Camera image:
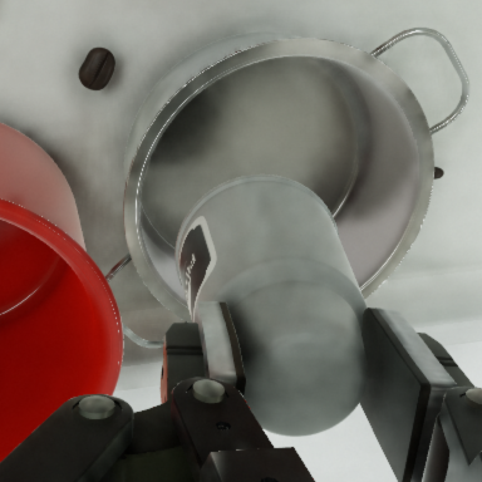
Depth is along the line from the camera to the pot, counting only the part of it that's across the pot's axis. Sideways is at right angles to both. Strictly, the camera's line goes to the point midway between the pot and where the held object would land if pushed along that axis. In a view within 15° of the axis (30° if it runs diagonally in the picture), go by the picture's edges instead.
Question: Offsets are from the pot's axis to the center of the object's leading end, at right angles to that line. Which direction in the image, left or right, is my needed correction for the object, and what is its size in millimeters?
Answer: Right, 14.6 mm
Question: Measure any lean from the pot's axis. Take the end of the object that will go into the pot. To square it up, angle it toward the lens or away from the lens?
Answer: Toward the lens
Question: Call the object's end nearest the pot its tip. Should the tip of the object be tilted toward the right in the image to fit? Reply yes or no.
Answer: no
